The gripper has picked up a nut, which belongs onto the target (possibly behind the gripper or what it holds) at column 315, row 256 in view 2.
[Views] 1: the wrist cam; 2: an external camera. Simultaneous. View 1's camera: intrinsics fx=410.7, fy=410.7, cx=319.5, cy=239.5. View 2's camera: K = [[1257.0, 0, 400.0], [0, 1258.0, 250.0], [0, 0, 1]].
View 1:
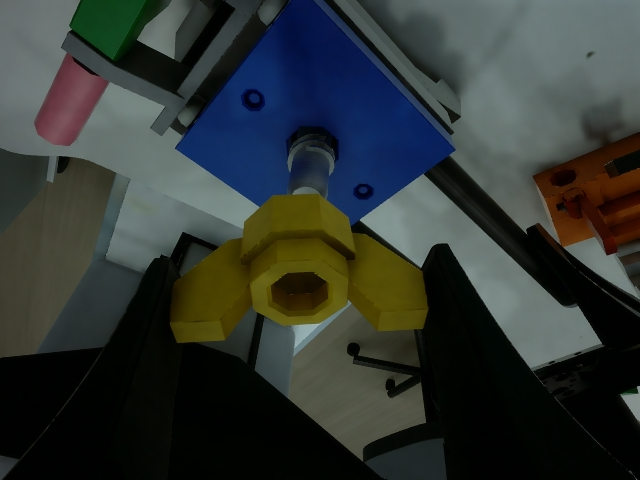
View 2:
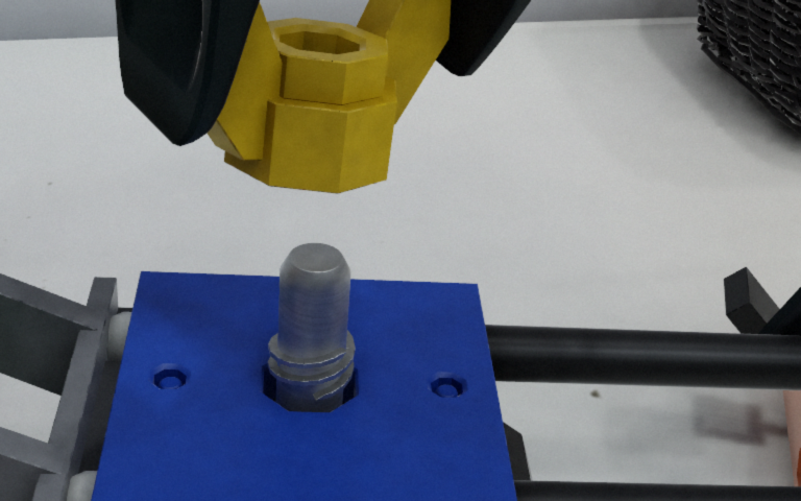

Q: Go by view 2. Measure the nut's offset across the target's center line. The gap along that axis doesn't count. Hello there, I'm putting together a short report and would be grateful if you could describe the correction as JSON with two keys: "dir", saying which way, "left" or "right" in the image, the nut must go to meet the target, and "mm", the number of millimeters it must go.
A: {"dir": "right", "mm": 2.9}
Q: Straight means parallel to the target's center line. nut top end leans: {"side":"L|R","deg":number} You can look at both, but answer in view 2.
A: {"side":"R","deg":3}
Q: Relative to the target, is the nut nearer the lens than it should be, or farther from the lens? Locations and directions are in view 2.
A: Farther
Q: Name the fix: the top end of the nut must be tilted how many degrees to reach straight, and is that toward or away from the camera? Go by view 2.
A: 7 degrees toward the camera
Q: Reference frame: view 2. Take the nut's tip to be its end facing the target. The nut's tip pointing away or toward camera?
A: toward
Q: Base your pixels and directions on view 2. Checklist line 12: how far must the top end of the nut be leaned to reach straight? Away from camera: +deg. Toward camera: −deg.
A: -7°
